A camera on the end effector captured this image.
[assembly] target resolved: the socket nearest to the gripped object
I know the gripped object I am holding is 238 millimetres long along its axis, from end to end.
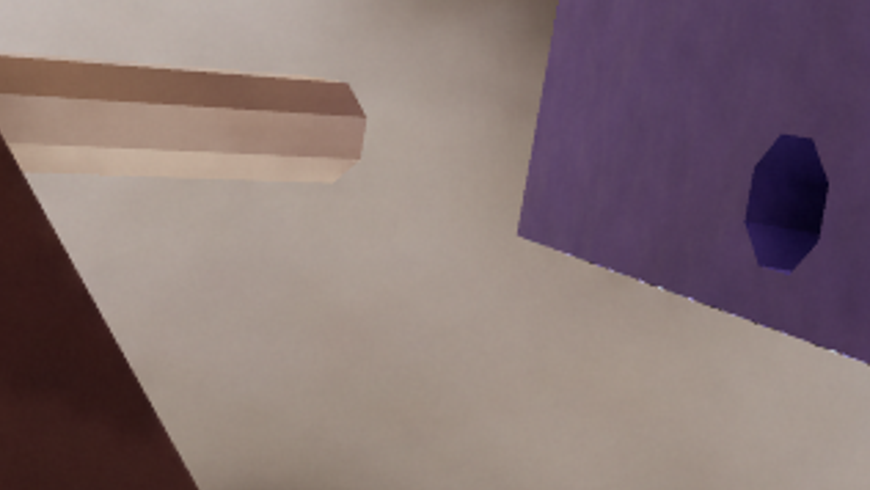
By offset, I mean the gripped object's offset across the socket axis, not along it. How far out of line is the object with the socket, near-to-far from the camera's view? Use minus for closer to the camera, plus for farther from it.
+7 mm

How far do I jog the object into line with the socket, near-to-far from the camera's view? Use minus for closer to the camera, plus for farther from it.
-7 mm

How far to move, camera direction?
7 mm toward the camera.

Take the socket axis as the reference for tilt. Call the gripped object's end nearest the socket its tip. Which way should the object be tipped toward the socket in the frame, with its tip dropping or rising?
dropping

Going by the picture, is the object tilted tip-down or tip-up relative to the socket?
tip-up

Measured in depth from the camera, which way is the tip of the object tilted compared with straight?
Away from the camera
